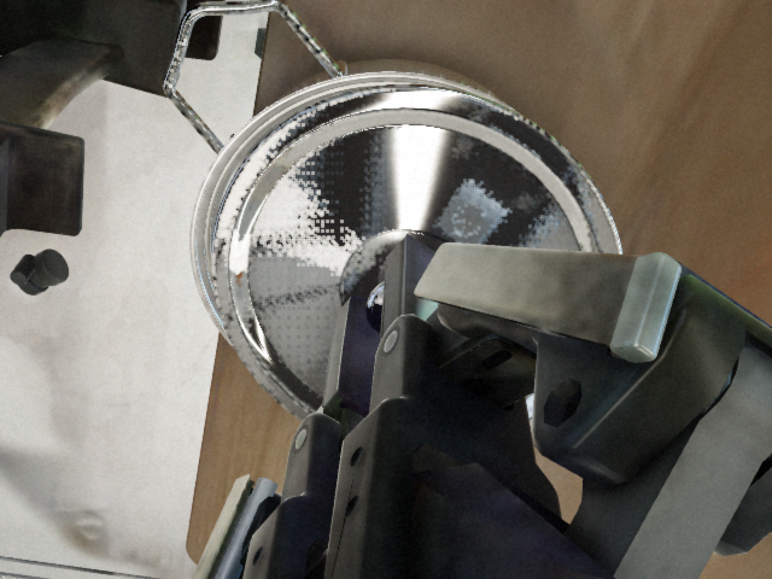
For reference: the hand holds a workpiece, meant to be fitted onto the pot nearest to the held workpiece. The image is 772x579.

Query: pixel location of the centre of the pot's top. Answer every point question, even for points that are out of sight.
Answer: (388, 265)
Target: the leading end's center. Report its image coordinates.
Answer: (411, 290)
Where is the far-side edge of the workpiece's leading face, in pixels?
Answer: (409, 455)
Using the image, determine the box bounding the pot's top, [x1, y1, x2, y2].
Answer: [191, 71, 587, 412]
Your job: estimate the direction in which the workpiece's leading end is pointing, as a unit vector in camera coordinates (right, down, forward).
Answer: [0.16, -0.44, 0.88]
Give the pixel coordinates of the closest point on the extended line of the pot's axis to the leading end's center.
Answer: (388, 290)
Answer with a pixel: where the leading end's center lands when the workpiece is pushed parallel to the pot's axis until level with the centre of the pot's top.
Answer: (410, 266)
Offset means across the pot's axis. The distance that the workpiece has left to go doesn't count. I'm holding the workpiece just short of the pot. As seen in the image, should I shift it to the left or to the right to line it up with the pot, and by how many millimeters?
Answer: To the left, 5.3 mm
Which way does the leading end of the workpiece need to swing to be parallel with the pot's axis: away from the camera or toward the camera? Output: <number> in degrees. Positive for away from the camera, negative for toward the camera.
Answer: -8
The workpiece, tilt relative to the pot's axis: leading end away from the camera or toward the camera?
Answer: Away
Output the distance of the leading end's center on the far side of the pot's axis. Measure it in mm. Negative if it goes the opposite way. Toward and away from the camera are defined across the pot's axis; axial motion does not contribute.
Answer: 0.2
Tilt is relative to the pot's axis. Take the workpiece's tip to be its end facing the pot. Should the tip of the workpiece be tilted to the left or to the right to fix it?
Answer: The tip should be tilted to the left.
